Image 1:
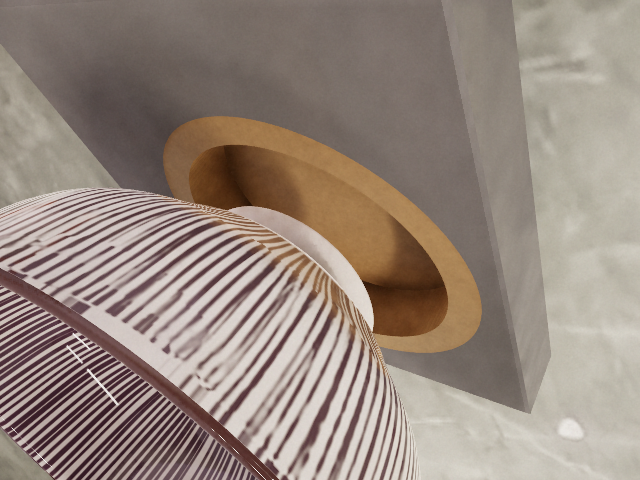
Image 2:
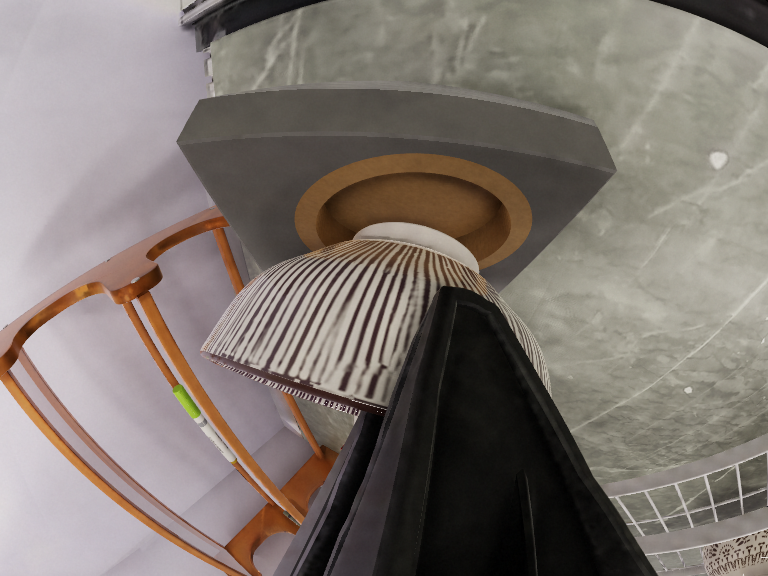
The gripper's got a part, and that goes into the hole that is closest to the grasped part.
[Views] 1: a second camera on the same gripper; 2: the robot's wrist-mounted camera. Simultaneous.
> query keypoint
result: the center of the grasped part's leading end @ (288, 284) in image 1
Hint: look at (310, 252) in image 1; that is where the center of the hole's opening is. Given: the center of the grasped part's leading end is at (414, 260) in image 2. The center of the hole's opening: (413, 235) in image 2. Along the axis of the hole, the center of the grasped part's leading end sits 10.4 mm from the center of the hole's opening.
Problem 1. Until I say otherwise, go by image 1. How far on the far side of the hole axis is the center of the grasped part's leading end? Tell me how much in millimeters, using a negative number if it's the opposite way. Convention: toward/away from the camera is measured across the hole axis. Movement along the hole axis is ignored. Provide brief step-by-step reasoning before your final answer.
Image 1: leading end at (288, 284), hole at (310, 252)
Image 2: leading end at (414, 260), hole at (413, 235)
Let g be the gap along the axis, d the offset away from image 1's camera, and s the offset to the right in image 1
s ≈ -0.5 mm
In image 1 it looks 9.9 mm out along the axis: 0.91 g + 0.42 d = 9.9
In image 2 it looks 0.4 mm across the axis (right is positive): 0.7 d + 0.71 s = 0.4
Solving: g = 10.4 mm, d = 1.1 mm
=> 1.1
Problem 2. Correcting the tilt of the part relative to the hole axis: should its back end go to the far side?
Yes
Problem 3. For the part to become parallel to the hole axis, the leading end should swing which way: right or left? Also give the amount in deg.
6° left
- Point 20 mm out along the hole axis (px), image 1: (271, 314)
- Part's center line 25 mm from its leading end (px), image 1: (230, 354)
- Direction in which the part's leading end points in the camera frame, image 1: [0.50, -0.60, 0.62]
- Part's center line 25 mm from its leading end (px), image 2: (398, 321)
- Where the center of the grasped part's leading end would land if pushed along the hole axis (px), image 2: (414, 237)
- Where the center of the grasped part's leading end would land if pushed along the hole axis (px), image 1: (308, 253)
